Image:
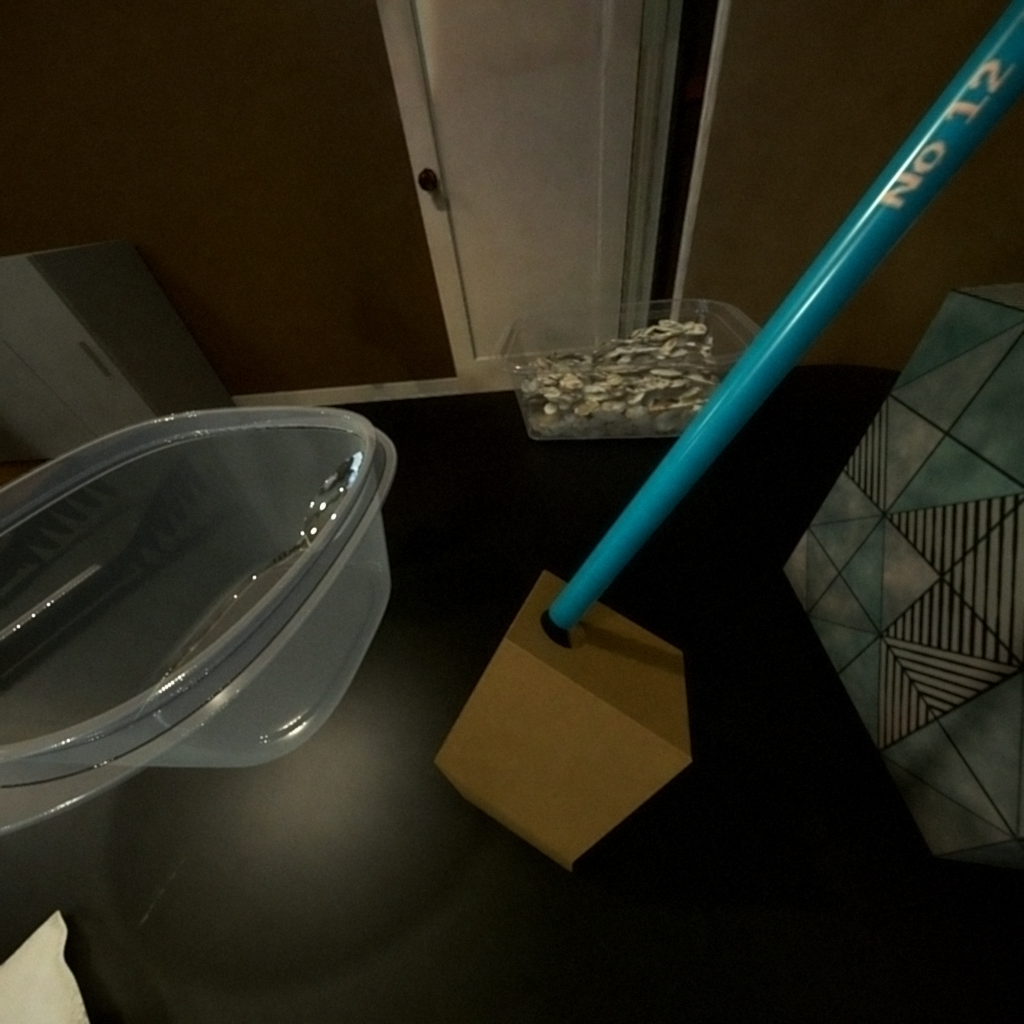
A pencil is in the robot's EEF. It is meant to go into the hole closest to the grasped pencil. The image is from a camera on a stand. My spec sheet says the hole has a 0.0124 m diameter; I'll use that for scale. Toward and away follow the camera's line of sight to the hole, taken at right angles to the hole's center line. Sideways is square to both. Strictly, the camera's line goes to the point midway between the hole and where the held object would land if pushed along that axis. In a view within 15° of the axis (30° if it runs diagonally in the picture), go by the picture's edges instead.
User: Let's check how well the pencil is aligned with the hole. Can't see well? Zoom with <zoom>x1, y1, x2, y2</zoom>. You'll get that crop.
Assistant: <zoom>500, 550, 650, 700</zoom>
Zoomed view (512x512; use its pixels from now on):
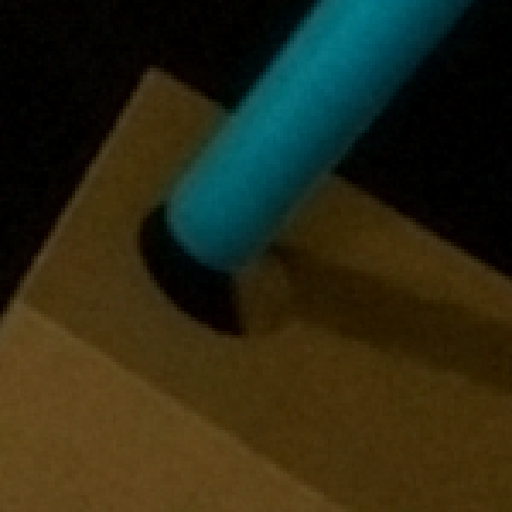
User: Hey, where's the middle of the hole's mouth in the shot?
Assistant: (214, 266)
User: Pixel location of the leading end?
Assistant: (206, 235)
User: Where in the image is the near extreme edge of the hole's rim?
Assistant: (184, 313)
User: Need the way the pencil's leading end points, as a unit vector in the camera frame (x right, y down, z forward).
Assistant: [-0.44, 0.76, 0.47]
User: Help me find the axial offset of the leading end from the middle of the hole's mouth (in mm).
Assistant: 1 mm
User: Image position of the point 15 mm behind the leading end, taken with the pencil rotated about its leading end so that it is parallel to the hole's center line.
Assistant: (304, 85)
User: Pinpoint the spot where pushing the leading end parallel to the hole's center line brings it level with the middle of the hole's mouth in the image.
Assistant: (197, 248)
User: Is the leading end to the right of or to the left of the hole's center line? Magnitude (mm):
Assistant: left, 2 mm
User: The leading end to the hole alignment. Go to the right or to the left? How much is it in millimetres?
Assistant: right, 2 mm
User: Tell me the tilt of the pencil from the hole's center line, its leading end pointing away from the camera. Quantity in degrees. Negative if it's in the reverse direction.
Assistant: 0
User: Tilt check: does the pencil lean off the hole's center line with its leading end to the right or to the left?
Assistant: left
